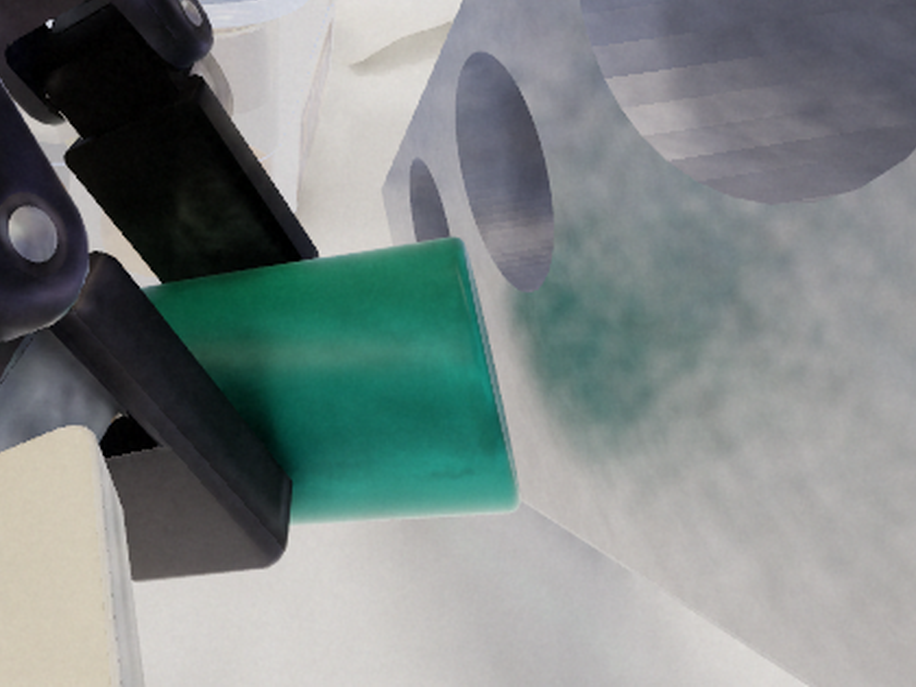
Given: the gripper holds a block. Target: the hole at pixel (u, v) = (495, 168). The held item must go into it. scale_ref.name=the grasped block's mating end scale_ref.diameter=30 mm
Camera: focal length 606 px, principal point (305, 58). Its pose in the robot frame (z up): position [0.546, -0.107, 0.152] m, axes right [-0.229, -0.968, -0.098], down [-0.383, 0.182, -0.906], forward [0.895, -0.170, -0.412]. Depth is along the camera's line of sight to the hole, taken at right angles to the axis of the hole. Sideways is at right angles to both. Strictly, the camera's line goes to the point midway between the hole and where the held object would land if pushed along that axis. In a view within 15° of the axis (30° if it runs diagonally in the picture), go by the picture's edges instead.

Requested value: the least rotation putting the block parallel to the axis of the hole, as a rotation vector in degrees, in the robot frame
[11, -1, 13]
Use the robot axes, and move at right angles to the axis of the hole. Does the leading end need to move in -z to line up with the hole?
No
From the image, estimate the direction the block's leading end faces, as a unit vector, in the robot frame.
[-0.32, -0.93, 0.20]
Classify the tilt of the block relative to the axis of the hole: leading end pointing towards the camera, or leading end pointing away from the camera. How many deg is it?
Towards, 17°
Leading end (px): (490, 360)
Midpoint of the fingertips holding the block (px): (251, 395)
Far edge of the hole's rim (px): (464, 187)
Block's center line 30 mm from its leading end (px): (259, 386)
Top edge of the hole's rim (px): (466, 58)
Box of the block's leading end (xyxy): [462, 235, 523, 511]
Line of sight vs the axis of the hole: 71°
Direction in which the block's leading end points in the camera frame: [0.95, -0.22, -0.21]
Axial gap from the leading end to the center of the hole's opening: 6.5 mm
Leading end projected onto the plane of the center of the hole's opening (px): (541, 351)
